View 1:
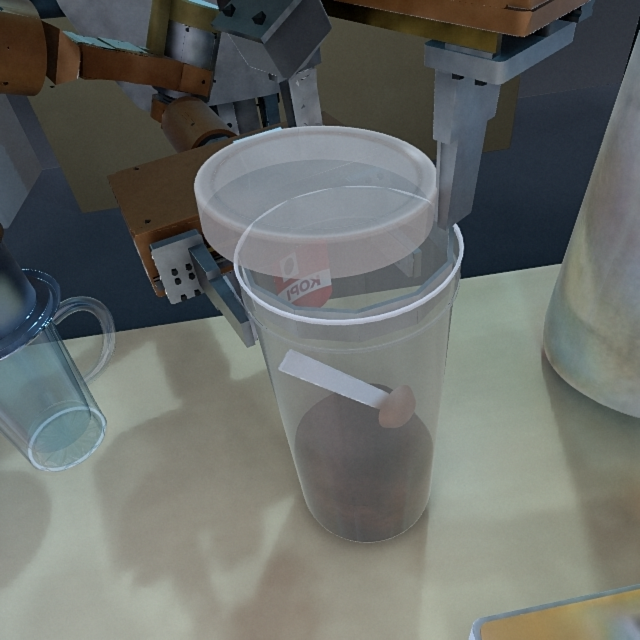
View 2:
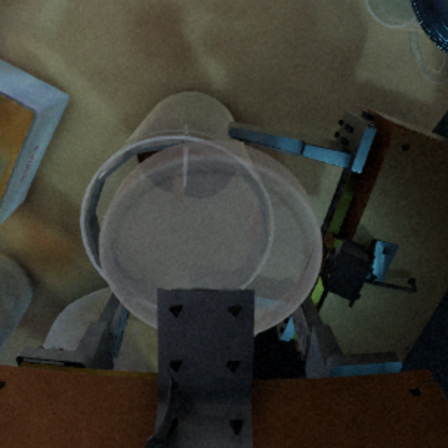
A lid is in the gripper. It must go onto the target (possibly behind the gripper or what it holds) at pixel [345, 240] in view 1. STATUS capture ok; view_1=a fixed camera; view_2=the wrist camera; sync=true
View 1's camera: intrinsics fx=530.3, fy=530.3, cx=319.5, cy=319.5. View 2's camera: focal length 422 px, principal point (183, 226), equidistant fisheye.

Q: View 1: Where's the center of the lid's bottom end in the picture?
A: (317, 209)
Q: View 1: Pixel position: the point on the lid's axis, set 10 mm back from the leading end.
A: (316, 188)
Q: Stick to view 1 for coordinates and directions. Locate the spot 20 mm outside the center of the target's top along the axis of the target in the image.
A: (341, 198)
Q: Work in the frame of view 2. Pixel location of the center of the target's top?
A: (176, 233)
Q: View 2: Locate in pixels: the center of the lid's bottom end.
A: (210, 241)
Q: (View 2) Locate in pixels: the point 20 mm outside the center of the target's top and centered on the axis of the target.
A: (173, 254)
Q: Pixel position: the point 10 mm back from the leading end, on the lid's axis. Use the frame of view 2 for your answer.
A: (210, 253)
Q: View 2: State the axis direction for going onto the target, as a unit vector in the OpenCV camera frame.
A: [0.05, -0.43, 0.90]
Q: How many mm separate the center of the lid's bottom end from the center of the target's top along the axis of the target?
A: 8 mm
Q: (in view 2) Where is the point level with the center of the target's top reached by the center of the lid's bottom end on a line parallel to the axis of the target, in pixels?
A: (210, 233)
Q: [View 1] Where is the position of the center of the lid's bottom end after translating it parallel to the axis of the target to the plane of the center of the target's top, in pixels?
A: (319, 226)
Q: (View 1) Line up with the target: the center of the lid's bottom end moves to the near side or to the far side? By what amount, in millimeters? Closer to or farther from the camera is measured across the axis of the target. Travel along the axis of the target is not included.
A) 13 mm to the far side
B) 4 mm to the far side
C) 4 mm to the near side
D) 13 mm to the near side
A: D
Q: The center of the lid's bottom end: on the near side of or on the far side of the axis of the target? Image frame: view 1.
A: Far side
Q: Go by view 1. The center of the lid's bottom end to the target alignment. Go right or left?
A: Right
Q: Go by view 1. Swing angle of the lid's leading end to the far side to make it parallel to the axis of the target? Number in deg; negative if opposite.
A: 1.4
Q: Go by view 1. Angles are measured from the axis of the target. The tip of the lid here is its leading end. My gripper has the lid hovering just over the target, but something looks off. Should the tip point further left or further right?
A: Further right.
